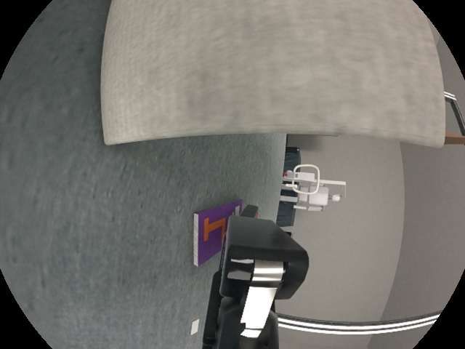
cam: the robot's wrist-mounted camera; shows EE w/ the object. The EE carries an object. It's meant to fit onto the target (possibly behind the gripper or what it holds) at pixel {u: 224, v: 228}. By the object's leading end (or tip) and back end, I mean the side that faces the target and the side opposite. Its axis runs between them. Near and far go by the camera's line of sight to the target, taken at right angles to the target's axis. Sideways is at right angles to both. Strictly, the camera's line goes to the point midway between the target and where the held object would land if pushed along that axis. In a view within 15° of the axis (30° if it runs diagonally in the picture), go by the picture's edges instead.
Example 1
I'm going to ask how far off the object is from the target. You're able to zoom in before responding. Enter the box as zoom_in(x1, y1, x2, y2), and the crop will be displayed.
zoom_in(140, 180, 270, 310)
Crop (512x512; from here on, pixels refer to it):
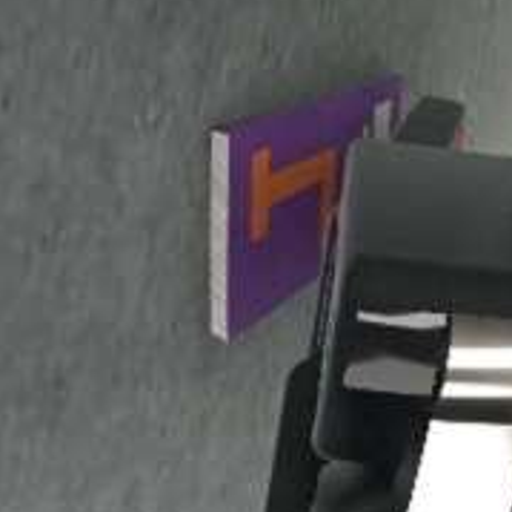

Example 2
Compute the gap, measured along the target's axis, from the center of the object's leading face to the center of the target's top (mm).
18.6

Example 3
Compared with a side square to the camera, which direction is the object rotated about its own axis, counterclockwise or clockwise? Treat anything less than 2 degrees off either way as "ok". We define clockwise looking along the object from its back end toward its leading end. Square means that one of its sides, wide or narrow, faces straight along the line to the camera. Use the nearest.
counterclockwise

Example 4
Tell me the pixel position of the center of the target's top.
[331, 189]

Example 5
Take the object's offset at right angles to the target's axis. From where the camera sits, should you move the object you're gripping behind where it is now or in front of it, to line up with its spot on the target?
Behind

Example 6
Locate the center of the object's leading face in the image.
[369, 224]

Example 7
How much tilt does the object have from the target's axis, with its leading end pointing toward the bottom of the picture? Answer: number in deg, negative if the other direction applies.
-1

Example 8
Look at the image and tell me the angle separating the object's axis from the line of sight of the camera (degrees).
81

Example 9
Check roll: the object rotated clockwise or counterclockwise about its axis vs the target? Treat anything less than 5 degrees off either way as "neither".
neither

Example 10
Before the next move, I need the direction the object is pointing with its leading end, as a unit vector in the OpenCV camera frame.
[-0.95, -0.18, 0.24]

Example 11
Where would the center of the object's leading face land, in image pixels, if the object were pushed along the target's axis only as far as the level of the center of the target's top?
[317, 211]

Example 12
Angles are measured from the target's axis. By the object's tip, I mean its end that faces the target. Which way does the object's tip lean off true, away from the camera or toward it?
Toward

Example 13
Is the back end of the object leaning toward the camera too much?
No
